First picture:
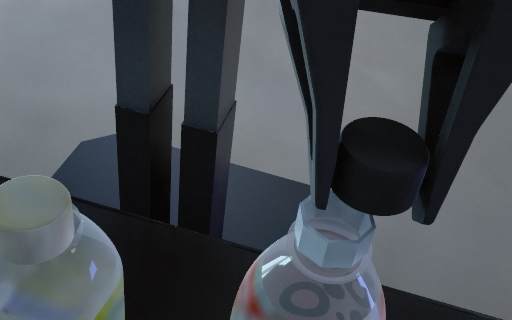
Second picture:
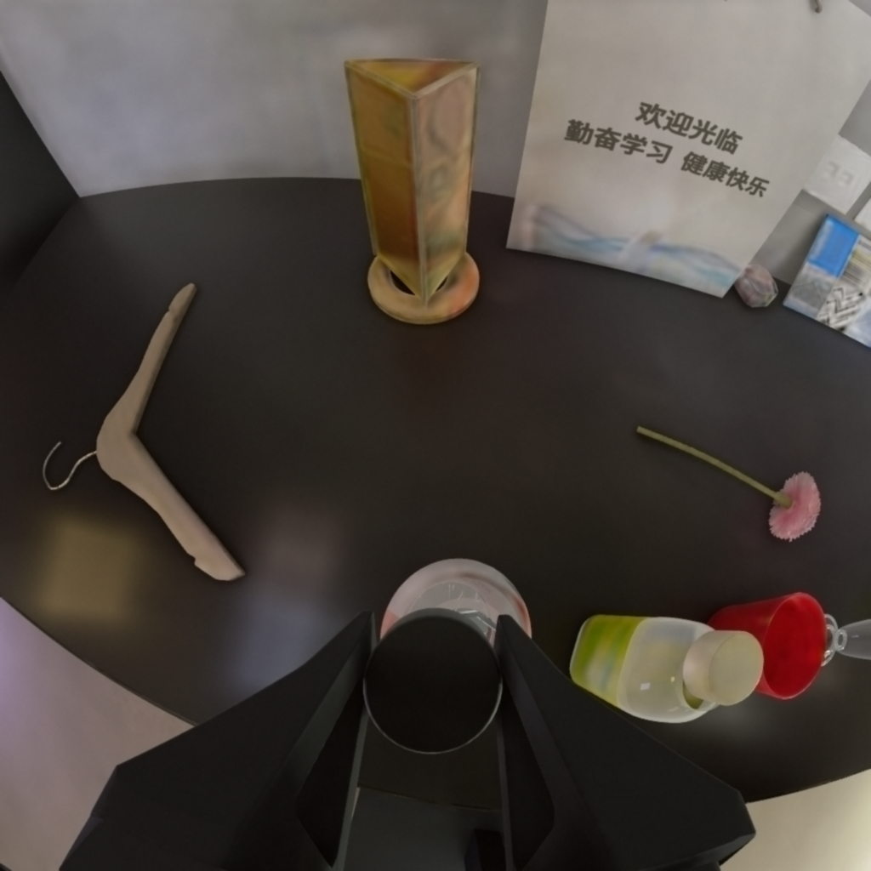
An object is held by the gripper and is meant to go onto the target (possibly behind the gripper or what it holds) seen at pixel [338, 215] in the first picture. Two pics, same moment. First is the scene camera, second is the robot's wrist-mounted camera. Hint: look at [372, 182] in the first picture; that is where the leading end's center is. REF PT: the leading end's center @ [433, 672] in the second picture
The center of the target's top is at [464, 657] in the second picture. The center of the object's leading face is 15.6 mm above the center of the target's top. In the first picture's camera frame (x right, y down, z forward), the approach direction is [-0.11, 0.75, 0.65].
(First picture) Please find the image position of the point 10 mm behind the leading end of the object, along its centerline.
[379, 158]
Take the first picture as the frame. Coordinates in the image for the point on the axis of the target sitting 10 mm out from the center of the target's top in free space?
[343, 194]
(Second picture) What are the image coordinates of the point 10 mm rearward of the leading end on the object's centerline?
[433, 682]
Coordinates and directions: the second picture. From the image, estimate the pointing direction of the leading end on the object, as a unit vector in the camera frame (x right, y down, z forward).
[0.01, 0.29, 0.96]
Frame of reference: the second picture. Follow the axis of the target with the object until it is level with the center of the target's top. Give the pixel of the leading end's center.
[433, 662]
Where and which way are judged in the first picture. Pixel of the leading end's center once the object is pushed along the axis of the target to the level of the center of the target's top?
[362, 215]
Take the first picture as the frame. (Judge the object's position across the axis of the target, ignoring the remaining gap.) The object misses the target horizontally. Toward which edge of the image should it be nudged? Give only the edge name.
left
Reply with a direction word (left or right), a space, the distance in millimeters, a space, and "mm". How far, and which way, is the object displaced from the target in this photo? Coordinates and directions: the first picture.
right 8 mm
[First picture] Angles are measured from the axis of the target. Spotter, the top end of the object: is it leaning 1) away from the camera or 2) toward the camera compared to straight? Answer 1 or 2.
1
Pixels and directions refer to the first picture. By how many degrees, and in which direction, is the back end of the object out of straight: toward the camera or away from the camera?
4°, away from the camera
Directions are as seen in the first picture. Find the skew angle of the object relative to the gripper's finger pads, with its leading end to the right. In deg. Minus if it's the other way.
0
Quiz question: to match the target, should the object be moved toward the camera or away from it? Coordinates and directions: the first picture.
Toward it
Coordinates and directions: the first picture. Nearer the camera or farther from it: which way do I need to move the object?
Nearer the camera.
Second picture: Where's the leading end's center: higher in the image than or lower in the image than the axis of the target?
lower
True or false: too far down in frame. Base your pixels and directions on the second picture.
True
